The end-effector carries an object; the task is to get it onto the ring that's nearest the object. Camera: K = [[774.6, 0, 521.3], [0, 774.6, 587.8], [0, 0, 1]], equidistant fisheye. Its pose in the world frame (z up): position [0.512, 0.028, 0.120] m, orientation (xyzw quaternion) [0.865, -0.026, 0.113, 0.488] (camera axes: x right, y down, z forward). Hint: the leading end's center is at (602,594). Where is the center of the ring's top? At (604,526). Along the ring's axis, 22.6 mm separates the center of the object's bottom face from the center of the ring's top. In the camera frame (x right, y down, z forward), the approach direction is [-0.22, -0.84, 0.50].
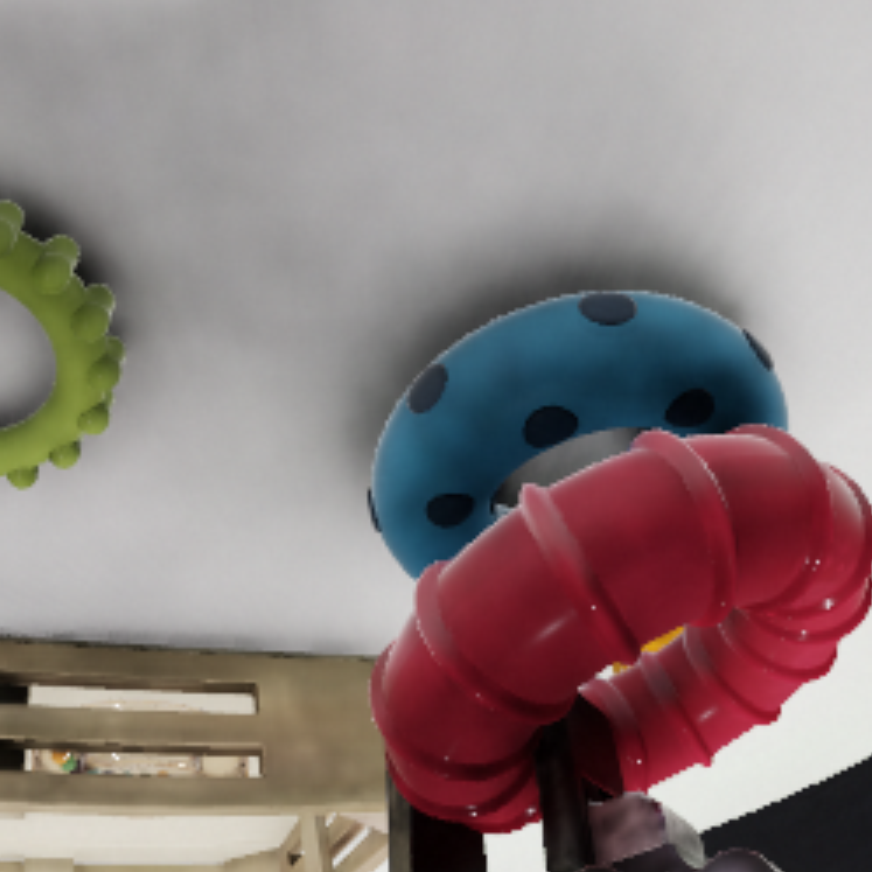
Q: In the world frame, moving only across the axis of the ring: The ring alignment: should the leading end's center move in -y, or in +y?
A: -y

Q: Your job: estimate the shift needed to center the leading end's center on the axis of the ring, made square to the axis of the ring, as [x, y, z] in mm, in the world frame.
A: [8.8, -11.3, 0.0]

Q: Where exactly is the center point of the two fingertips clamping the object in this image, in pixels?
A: (494,733)

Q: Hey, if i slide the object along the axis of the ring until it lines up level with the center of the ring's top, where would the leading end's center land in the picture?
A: (572,499)

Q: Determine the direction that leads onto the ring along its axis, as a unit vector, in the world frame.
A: [0.00, 0.00, -1.00]

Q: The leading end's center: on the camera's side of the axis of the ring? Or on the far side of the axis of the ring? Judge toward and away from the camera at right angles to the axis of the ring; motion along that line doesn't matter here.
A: Camera's side

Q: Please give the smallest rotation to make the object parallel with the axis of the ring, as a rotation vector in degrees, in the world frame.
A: [5, -10, 0]

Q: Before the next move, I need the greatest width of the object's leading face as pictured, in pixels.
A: 429 px

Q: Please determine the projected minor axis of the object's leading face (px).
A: 219 px

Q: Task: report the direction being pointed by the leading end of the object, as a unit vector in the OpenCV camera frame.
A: [-0.39, -0.75, 0.54]

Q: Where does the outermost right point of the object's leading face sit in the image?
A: (786,495)
